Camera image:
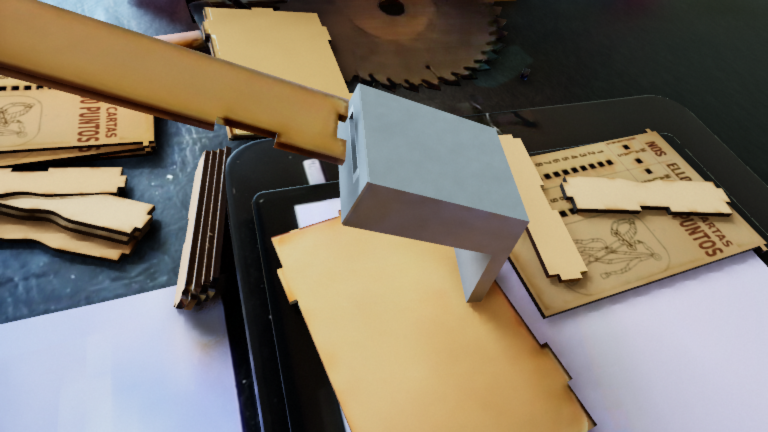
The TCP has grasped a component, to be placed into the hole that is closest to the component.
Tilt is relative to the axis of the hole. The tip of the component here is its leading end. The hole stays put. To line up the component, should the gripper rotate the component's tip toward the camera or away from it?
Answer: Rotate the tip 3.7° away from the camera.
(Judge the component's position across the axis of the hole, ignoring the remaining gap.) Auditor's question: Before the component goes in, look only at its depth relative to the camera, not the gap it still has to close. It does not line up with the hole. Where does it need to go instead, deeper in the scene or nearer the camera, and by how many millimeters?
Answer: Deeper in the scene, 2 mm
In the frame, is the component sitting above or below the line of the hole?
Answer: Above
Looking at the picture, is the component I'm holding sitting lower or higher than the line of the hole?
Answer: higher
